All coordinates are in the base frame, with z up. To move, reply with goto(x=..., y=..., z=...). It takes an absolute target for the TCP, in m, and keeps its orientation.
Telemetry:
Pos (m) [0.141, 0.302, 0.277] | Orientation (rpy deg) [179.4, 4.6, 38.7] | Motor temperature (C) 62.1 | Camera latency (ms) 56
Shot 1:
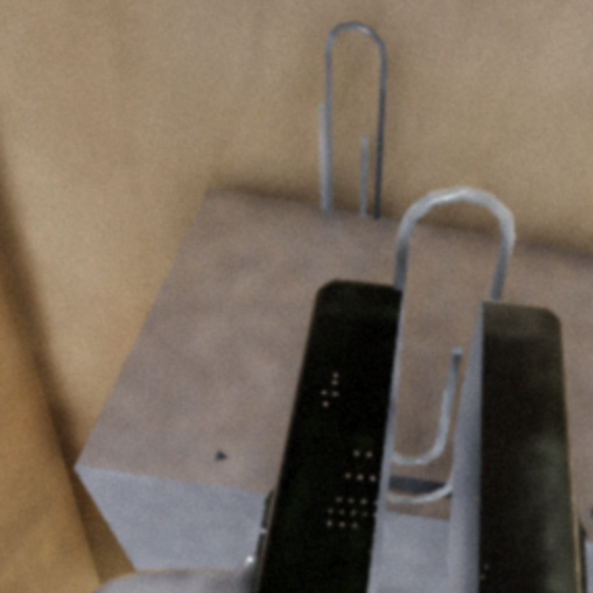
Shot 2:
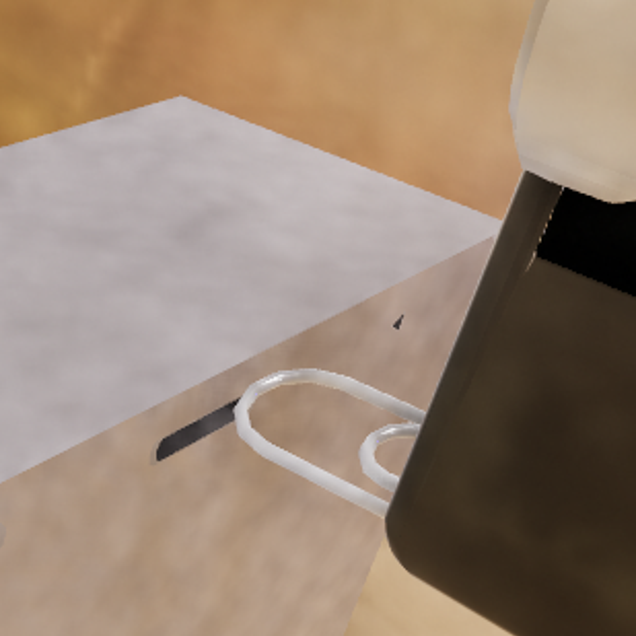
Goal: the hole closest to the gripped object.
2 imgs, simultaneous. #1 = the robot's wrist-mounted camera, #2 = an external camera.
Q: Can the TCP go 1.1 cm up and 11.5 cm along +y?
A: goto(x=0.141, y=0.417, z=0.288)
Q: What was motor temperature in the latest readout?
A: 62.1 C
